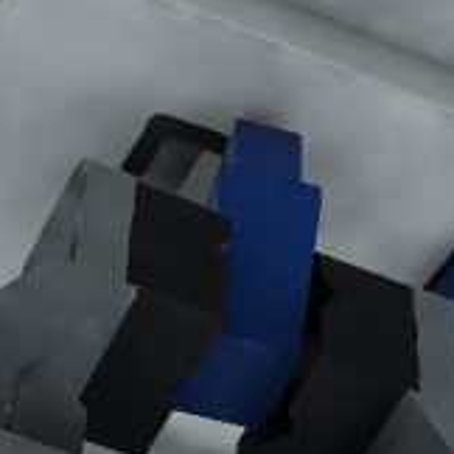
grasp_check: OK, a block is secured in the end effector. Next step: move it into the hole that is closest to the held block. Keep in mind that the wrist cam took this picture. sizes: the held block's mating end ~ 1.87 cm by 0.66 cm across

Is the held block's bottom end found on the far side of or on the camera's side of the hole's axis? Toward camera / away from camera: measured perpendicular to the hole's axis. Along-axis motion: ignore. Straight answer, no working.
Camera's side

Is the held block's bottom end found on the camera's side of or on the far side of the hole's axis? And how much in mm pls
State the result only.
6.3 mm to the camera's side

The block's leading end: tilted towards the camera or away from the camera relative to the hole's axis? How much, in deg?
5.6 degrees away

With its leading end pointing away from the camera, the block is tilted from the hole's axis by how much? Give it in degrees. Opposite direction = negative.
+5.6

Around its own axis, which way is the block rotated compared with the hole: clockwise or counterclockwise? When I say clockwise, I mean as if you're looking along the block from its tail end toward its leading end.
Counterclockwise

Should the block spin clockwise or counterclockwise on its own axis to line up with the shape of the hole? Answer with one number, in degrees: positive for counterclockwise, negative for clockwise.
-8.8
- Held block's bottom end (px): [242, 199]
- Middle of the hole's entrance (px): [161, 212]
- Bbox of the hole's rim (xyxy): [90, 134, 235, 285]
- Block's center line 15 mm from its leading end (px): [237, 296]
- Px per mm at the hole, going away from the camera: 7.2

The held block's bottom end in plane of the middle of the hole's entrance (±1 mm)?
No
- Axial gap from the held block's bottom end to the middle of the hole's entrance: 4.1 mm
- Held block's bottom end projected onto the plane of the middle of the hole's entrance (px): [243, 172]
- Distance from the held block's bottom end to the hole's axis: 10.1 mm
